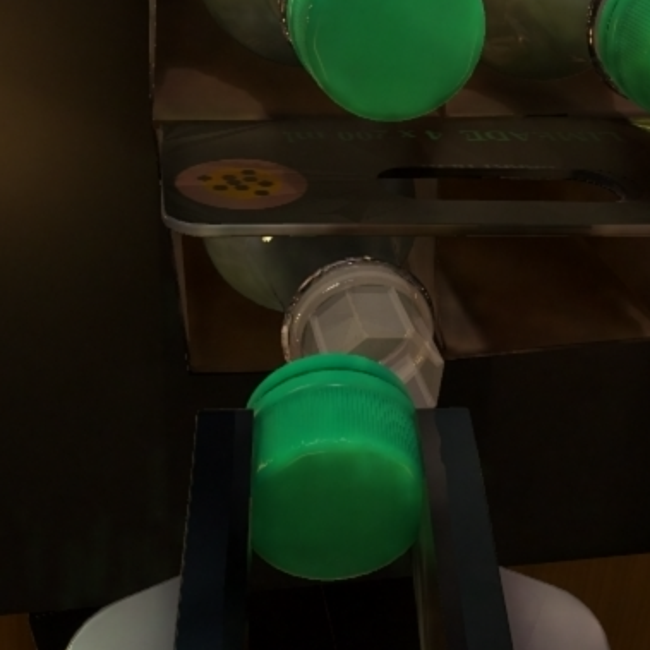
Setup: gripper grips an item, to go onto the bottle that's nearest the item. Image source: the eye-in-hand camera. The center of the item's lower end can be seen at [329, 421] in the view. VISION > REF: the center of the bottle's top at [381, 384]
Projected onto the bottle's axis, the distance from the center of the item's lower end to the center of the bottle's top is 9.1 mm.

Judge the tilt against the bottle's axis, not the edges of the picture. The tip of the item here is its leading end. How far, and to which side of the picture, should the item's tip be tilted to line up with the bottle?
9° to the left
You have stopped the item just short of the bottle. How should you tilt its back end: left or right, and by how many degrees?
Right, 9°
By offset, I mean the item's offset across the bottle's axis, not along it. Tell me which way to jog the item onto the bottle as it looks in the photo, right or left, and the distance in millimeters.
Right, 9 millimeters
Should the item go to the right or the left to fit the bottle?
It should go to the right.
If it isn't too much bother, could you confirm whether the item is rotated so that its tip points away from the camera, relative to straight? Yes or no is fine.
No
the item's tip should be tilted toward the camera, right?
no
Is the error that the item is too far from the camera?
No
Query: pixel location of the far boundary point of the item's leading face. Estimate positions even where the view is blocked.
[352, 481]
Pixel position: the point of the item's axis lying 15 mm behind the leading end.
[335, 498]
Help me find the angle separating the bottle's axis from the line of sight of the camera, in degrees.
36 degrees
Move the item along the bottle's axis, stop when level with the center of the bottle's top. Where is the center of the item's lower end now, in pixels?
[319, 386]
